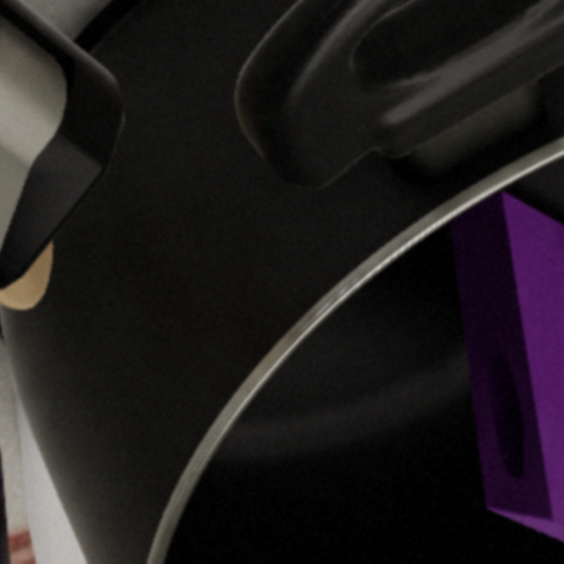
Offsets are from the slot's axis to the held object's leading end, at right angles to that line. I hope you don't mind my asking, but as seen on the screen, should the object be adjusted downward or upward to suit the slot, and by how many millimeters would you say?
Upward, 11.8 mm
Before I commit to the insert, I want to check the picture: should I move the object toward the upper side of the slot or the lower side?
Move it toward the upper side in the picture.
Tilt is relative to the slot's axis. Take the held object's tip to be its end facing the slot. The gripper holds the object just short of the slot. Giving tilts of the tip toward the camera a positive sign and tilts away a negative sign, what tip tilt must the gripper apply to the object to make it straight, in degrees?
+13°
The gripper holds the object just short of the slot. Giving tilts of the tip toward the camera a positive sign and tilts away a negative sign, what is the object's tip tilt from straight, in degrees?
-13°
